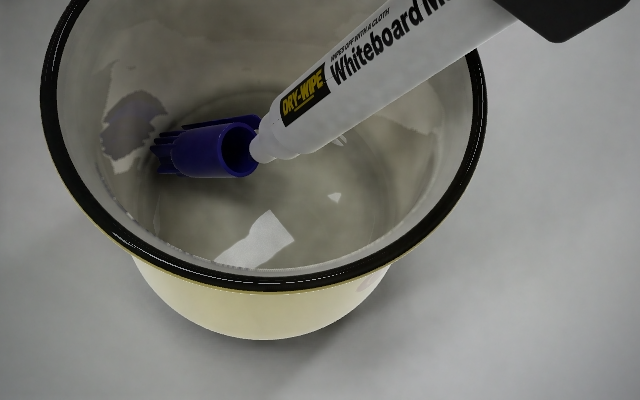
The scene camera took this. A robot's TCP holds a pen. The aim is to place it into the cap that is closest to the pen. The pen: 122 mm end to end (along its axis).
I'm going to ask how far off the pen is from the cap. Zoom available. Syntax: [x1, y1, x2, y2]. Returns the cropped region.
[180, 70, 370, 260]
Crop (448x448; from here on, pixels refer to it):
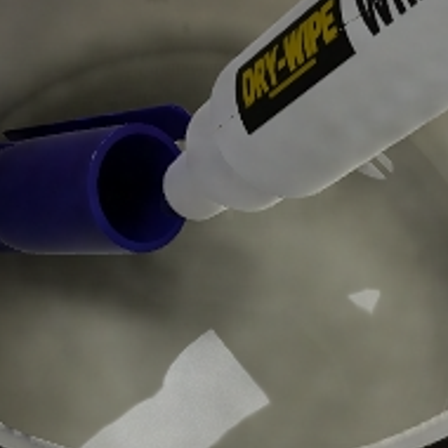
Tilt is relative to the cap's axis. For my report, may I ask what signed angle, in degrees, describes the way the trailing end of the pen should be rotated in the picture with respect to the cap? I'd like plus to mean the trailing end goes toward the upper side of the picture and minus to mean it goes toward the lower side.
-16°
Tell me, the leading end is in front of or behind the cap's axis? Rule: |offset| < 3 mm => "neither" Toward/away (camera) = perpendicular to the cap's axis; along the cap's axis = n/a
in front
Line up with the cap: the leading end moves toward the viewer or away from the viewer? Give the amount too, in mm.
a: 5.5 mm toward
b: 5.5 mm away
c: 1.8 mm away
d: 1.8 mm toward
b
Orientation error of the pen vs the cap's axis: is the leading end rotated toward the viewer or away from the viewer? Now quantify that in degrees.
away, 13°
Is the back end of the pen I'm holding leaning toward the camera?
Yes.
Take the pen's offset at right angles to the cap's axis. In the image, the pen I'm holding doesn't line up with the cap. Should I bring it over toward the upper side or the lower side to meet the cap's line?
upper
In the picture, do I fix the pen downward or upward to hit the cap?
Fix it upward in the picture.
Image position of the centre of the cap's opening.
(142, 188)
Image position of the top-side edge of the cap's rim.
(137, 132)
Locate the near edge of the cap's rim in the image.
(97, 191)
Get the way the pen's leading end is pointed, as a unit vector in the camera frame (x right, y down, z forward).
[-0.48, 0.24, 0.85]
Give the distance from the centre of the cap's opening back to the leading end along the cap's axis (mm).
11.5 mm
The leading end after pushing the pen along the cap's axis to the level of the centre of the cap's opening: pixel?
(107, 212)
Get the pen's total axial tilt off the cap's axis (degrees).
20°
